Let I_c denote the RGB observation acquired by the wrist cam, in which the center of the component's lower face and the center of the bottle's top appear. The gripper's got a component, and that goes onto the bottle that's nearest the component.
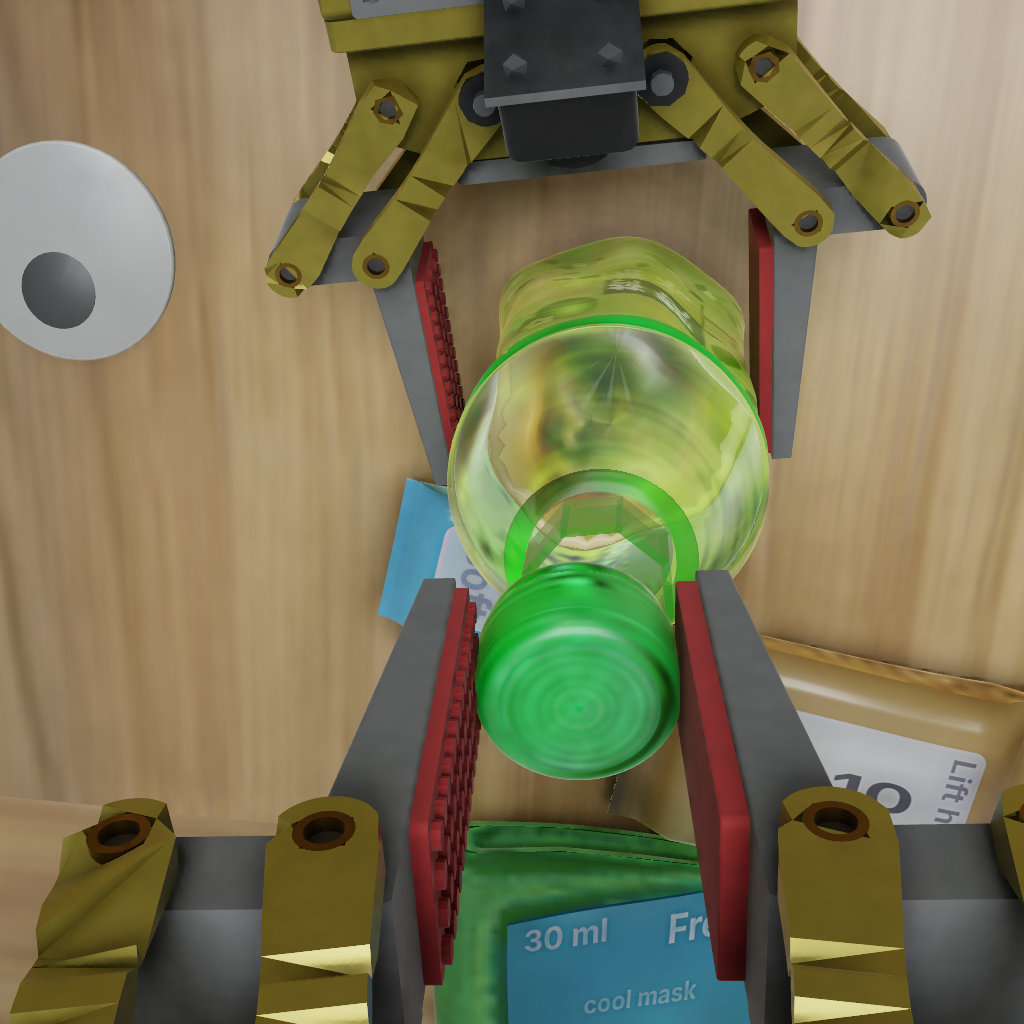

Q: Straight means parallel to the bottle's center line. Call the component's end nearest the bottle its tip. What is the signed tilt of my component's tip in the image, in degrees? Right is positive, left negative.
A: -4°

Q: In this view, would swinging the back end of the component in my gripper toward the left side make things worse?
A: No

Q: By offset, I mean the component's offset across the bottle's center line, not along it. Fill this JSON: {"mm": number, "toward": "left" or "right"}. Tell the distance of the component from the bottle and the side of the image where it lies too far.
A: {"mm": 2.6, "toward": "left"}

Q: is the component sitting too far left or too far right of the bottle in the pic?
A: too far left

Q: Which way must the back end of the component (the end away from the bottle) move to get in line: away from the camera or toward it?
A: Toward it

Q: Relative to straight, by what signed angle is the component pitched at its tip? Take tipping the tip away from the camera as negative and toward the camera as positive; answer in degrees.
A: +10°

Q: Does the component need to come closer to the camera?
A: Yes.

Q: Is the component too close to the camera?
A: No.

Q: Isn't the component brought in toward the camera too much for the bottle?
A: No
